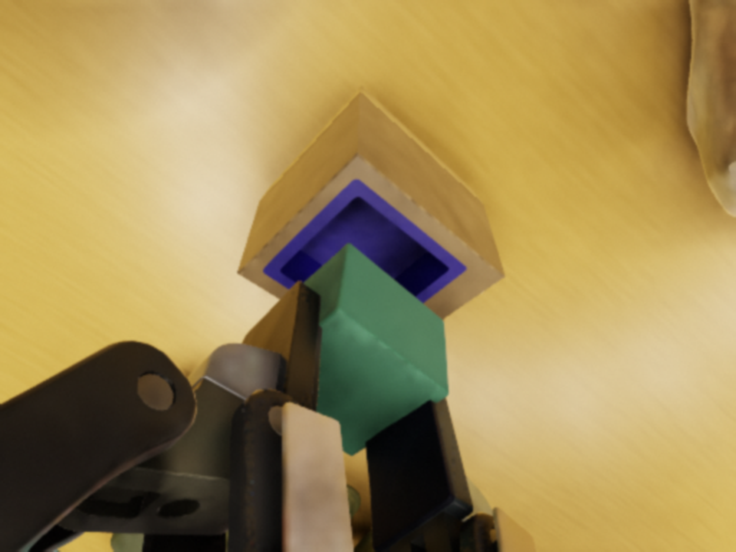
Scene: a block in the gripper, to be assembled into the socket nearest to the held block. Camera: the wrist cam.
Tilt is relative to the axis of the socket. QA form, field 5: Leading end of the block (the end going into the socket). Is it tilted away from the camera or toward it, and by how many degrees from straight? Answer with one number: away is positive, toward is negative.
5°
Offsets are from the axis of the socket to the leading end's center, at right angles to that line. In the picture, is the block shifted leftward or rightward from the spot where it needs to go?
It's shifted leftward.
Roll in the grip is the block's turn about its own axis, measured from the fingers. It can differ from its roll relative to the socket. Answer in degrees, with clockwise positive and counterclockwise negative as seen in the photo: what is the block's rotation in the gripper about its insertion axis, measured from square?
+2°
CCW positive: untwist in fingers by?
+2°
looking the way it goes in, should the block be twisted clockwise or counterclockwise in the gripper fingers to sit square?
counterclockwise
